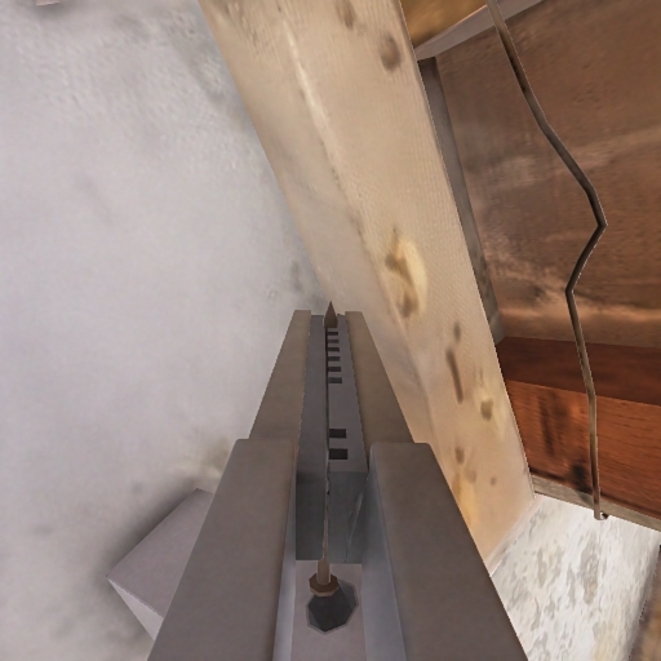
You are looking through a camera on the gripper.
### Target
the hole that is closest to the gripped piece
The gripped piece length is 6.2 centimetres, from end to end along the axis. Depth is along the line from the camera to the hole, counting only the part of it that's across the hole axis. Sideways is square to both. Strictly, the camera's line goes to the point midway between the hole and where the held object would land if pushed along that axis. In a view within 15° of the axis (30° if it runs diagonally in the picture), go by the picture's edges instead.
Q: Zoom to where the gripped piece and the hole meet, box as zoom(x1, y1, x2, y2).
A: zoom(170, 391, 440, 661)
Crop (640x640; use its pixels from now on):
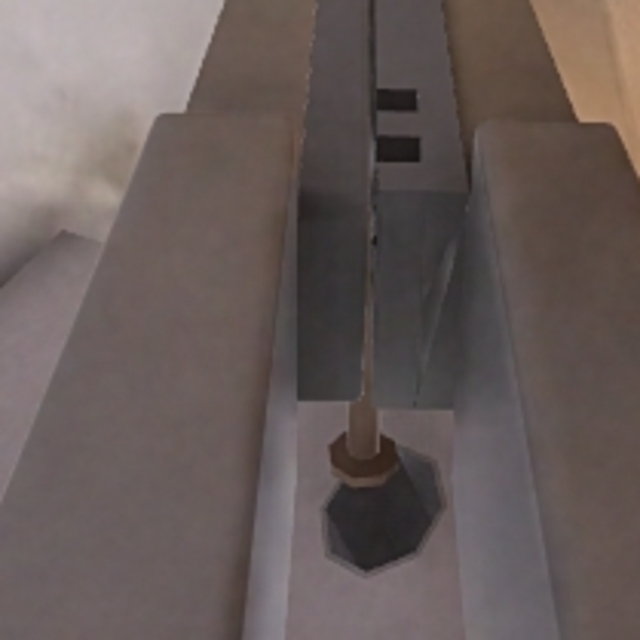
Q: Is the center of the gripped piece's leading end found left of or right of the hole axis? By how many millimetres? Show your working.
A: Leading end at x=363, y=461, hole at x=382, y=507
Gap along the axis ≈ 6.1 mm
Pushed straight in, it lands at x=386, y=506
Its miss has a component of 4.4 px right
Scale that way ≈ 11.26 px/mm
Offset = 4.4 / 11.26 = 0.4 mm
Answer: 0.4 mm right
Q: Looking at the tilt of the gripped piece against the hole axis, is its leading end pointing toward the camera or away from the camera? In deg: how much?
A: 2° toward
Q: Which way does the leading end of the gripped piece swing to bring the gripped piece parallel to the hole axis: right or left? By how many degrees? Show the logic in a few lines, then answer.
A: Leading end at x=363, y=461
20 mm back along its center line: x=368, y=258
If it were straight, that would be at x=279, y=301
The difference has a component of 99.7 px right
At about 11.91 px/mm, that's 99.7 / 11.91 = 8.4 mm
Its back end leans asin(8.4 / 20) = 25° that way, so its leading end points left
Answer: 25° right
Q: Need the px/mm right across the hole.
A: 11.3
